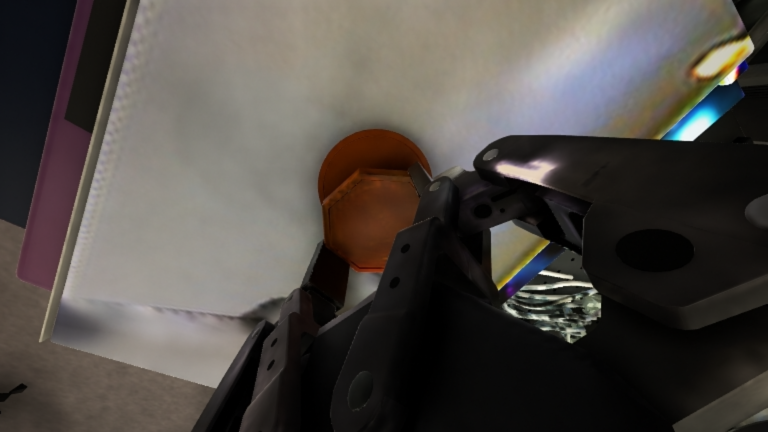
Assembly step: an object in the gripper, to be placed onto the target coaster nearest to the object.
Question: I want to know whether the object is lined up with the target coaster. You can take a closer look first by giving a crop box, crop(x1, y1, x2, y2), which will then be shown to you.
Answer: crop(270, 90, 510, 330)
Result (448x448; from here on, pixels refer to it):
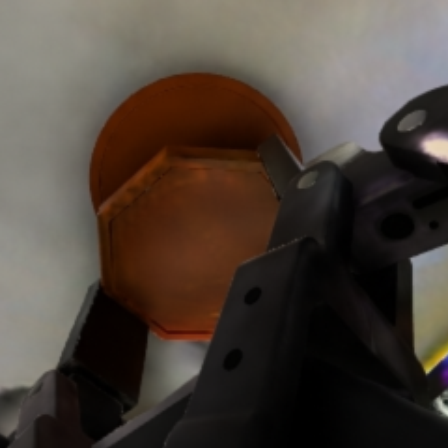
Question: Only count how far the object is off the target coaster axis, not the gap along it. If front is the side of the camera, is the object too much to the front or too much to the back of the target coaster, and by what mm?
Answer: Too much to the back, 17.1 mm.
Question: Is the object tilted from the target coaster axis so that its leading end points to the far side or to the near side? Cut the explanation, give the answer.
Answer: near side
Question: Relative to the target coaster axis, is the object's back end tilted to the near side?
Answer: no
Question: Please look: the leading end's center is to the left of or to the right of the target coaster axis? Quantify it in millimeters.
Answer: right, 0.2 mm
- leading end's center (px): [207, 248]
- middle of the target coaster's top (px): [197, 187]
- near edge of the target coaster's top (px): [181, 71]
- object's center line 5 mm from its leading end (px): [208, 257]
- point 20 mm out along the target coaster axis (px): [200, 209]
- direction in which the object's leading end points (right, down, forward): [-0.08, -0.50, 0.86]
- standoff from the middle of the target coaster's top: 8.3 mm
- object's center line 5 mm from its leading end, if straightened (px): [208, 255]
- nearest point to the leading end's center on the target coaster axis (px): [199, 195]
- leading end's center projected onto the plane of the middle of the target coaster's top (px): [205, 237]
